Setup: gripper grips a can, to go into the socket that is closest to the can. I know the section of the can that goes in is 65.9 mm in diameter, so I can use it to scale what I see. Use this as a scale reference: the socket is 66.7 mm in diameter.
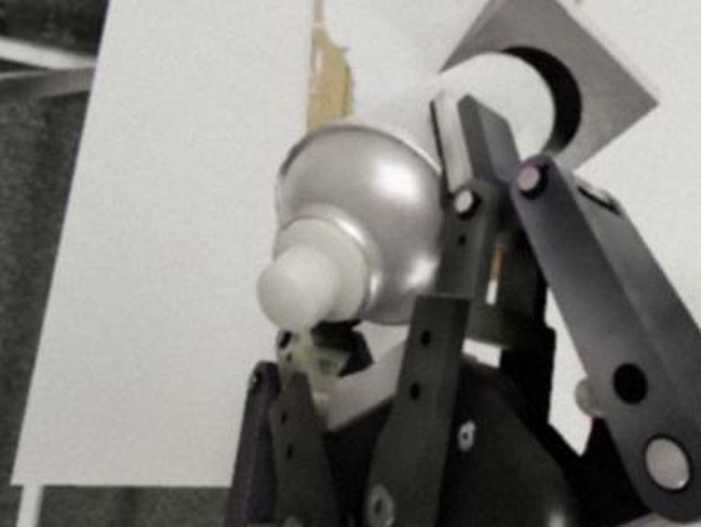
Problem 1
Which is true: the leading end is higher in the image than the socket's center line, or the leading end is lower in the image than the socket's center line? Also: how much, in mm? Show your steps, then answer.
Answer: Leading end at (494, 111), socket at (519, 106)
Gap along the axis ≈ 4.6 mm
Pushed straight in, it lands at (497, 110)
Its miss has a component of 5.4 px down in the image
Scale that way ≈ 1.74 px/mm
Offset = 5.4 / 1.74 = 3.1 mm
Answer: Lower, 3.1 mm
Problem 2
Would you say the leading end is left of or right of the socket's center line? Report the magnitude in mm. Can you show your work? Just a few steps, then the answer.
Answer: Leading end at (494, 111), socket at (519, 106)
Gap along the axis ≈ 4.6 mm
Pushed straight in, it lands at (497, 110)
Its miss has a component of 22.3 px left
Scale that way ≈ 1.74 px/mm
Offset = 22.3 / 1.74 = 12.8 mm
Answer: Left, 12.8 mm
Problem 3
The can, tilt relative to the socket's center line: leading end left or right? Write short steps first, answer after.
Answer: Leading end at (494, 111)
50 mm back along its center line: (466, 137)
If it were straight, that would be at (462, 133)
The difference has a component of 4.2 px right
At about 2.01 px/mm, that's 4.2 / 2.01 = 2.1 mm
Its rear end leans asin(2.1 / 50) = 2° that way, so its leading end points left
Answer: Left
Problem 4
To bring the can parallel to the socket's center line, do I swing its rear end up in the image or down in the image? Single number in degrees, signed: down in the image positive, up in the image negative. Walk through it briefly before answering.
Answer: Leading end at (494, 111)
50 mm back along its center line: (466, 137)
If it were straight, that would be at (462, 133)
The difference has a component of 3.0 px down in the image
At about 2.05 px/mm, that's 3.0 / 2.05 = 1.5 mm
Its rear end leans asin(1.5 / 50) = 2° that way, so its leading end points up in the image
Answer: -2
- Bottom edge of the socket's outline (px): (516, 163)
